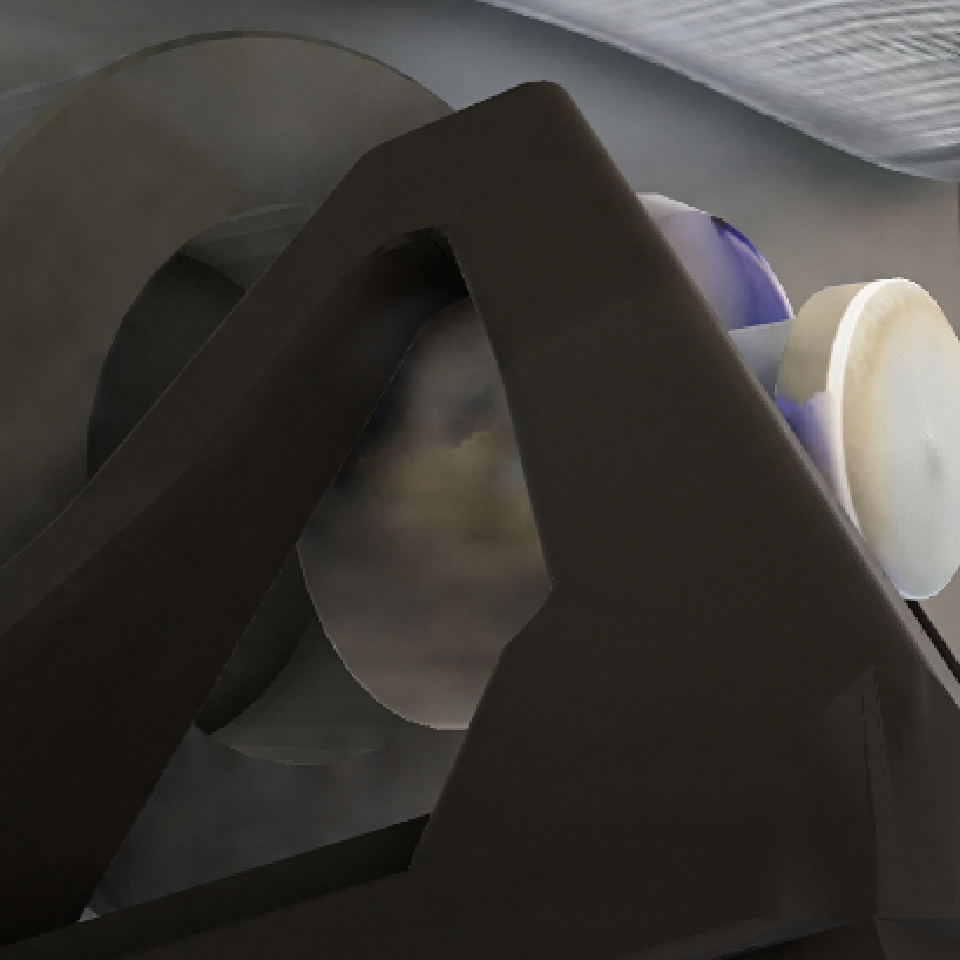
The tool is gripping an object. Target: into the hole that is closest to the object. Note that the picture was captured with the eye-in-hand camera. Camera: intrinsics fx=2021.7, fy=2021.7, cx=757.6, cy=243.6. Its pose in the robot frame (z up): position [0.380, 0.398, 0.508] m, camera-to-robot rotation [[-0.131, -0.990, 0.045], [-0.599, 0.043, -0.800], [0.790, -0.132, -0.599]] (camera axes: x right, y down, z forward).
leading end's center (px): (458, 473)
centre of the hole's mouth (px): (323, 478)
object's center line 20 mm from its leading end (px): (721, 456)
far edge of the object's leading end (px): (597, 459)
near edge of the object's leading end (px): (286, 491)
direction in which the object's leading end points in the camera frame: [-0.87, 0.11, 0.48]
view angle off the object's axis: 52.3°
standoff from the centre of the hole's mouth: 10.8 mm
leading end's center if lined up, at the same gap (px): (434, 467)
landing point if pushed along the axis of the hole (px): (347, 483)

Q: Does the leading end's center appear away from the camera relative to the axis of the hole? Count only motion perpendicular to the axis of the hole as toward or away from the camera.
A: yes

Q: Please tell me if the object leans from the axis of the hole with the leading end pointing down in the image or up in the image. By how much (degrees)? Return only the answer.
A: 1.3° up

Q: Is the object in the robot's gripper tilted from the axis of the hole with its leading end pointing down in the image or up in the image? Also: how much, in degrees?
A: 1.3° up

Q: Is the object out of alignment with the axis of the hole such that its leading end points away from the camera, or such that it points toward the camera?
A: toward

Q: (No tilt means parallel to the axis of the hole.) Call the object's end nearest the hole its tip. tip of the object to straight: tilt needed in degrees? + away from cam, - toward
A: +8.2°

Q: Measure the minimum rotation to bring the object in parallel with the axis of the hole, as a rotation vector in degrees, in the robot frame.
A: [-8, 2, 0]

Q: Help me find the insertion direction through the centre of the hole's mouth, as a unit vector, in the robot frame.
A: [0.00, 0.00, -1.00]

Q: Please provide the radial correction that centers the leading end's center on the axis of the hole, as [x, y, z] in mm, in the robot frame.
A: [0.7, 2.1, 0.0]

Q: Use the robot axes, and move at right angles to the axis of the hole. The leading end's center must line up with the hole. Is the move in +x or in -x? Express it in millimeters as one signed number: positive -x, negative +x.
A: -0.7
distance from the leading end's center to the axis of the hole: 2.2 mm
